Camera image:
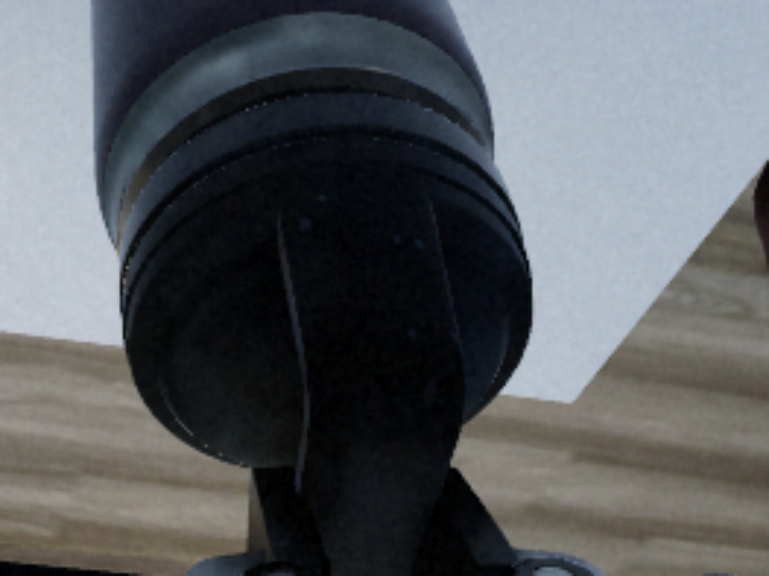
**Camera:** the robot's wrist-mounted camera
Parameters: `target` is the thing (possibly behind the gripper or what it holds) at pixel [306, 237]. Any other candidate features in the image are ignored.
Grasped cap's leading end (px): [309, 238]
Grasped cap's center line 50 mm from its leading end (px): [341, 427]
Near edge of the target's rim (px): [275, 90]
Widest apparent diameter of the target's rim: 347 px
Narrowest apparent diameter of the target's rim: 262 px
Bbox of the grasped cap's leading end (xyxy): [139, 86, 482, 355]
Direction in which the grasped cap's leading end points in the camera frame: [-0.04, -0.78, 0.63]
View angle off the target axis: 41°
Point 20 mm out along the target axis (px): [320, 305]
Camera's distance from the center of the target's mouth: 21.8 cm
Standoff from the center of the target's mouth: 2 mm
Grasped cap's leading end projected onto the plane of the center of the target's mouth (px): [308, 232]
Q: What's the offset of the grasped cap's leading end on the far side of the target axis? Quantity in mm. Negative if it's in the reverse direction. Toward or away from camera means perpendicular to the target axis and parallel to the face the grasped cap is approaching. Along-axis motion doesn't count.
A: -1
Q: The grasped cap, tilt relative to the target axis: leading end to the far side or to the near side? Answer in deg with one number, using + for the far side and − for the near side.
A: +1
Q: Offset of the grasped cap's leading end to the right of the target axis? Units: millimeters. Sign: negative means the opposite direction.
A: +1
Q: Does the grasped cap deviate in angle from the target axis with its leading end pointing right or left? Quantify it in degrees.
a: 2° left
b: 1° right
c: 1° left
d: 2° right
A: d
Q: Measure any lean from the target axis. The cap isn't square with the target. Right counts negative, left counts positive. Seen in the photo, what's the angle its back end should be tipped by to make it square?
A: -2°
